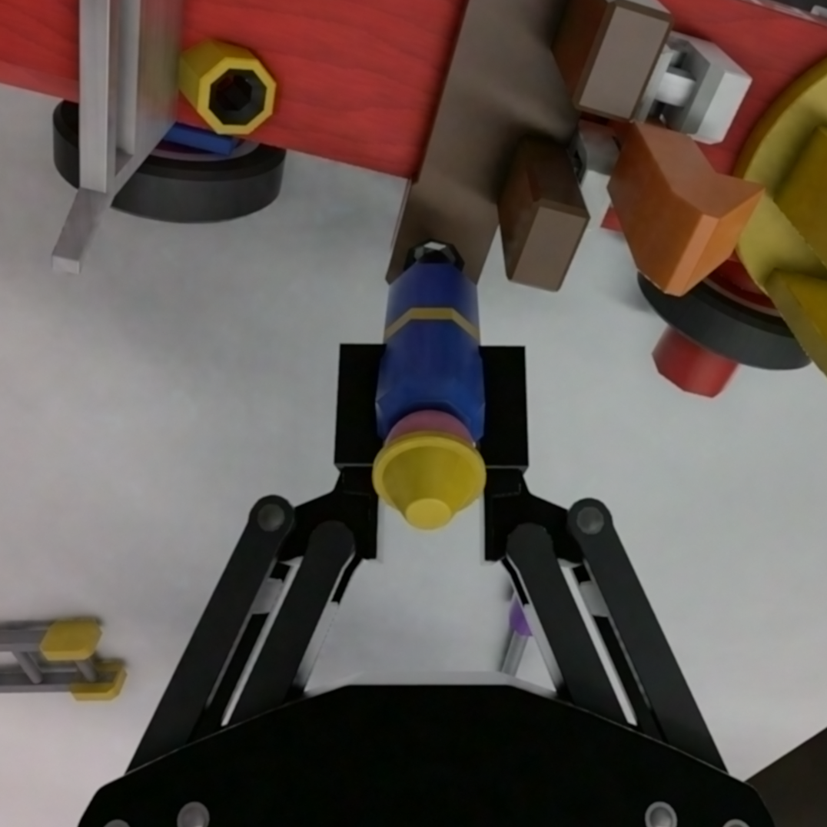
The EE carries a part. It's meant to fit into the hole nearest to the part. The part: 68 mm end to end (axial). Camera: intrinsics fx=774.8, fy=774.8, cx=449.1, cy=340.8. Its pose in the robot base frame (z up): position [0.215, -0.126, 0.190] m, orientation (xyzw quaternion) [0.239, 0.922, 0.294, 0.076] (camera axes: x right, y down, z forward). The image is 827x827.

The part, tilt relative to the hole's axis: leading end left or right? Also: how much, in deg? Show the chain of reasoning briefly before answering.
Leading end at (434, 258)
50 mm back along its center line: (430, 423)
If it were straight, that would be at (429, 423)
The difference has a component of 1.2 px right
At about 6.74 px/mm, that's 1.2 / 6.74 = 0.2 mm
Its back end leans asin(0.2 / 50) = 0° that way
Answer: 0°

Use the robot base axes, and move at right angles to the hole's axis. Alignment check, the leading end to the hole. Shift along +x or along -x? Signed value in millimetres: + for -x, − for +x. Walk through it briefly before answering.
Move right ≈ 0.0 mm, along [-0.85, 0.52, 0.00]
Move to the far side ≈ 3.2 mm, along [0.52, 0.85, 0.00]
x: 0.0 × -0.85 + 3.2 × 0.52 = 1.7 mm
Answer: -1.7

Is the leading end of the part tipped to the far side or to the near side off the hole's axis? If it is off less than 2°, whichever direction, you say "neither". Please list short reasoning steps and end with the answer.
Leading end at (434, 258)
50 mm back along its center line: (430, 423)
If it were straight, that would be at (429, 423)
The difference has a component of 0.6 px to the near side
At about 5.08 px/mm, that's 0.6 / 5.08 = 0.1 mm
Its back end leans asin(0.1 / 50) = 0° that way
Answer: neither

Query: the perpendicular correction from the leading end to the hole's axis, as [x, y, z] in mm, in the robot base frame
[1.7, 2.8, 0.0]

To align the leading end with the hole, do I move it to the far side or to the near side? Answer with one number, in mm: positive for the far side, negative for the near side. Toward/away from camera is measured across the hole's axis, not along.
3.2
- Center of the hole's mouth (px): (433, 266)
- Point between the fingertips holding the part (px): (432, 353)
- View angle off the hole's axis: 30°
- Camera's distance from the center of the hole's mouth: 16.0 cm
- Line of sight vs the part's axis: 29°
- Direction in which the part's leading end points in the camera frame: [0.00, -0.58, 0.82]
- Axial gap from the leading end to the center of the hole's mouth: 2.4 mm
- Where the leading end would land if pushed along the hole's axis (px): (434, 252)
